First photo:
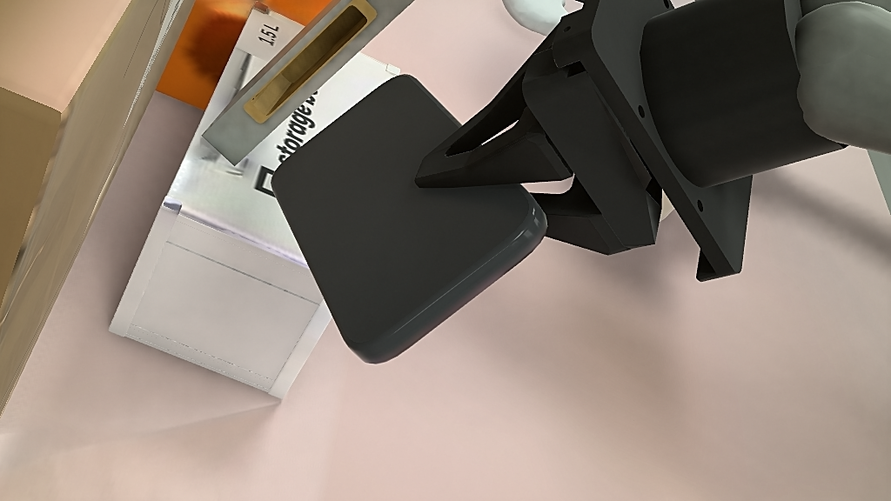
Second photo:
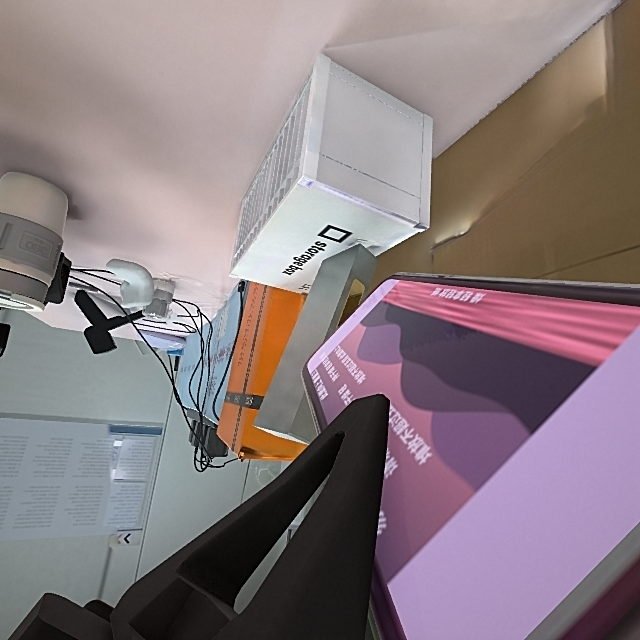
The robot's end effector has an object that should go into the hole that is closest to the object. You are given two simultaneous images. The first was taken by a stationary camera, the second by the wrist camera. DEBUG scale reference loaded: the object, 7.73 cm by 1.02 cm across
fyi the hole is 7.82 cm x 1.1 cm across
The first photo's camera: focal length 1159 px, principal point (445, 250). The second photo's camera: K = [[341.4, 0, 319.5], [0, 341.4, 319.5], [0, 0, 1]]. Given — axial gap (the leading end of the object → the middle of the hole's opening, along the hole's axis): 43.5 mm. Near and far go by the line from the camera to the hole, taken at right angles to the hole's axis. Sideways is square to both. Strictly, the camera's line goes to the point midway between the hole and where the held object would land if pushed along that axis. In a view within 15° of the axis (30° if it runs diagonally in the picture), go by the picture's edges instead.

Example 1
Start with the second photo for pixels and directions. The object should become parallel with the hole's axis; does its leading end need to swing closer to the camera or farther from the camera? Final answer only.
Closer
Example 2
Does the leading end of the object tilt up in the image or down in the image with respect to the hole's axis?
Up
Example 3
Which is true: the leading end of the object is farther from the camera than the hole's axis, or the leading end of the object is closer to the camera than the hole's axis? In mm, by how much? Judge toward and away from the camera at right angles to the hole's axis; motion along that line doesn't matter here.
Closer, 30.3 mm
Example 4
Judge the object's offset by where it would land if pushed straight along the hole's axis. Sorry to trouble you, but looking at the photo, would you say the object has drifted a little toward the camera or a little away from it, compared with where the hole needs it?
toward
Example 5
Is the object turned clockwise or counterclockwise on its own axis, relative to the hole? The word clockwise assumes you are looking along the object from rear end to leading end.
Clockwise
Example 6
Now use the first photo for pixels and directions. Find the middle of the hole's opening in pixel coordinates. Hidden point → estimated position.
(307, 62)
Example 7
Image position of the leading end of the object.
(339, 127)
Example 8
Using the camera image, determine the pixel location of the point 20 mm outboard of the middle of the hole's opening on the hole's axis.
(292, 81)
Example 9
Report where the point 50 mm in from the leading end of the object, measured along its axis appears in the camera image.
(367, 167)
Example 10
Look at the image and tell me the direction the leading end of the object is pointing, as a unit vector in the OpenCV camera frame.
[-0.30, -0.41, 0.86]
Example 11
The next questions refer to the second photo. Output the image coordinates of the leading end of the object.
(349, 325)
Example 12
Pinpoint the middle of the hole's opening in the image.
(342, 332)
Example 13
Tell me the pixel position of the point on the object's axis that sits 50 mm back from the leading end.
(376, 344)
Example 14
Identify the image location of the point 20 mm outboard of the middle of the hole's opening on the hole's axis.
(360, 329)
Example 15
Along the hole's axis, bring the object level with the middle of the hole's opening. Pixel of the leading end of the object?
(307, 333)
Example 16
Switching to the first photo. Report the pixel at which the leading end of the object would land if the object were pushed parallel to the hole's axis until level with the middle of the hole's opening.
(368, 84)
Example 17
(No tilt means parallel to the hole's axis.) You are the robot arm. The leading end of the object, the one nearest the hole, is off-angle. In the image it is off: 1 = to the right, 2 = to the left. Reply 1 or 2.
2
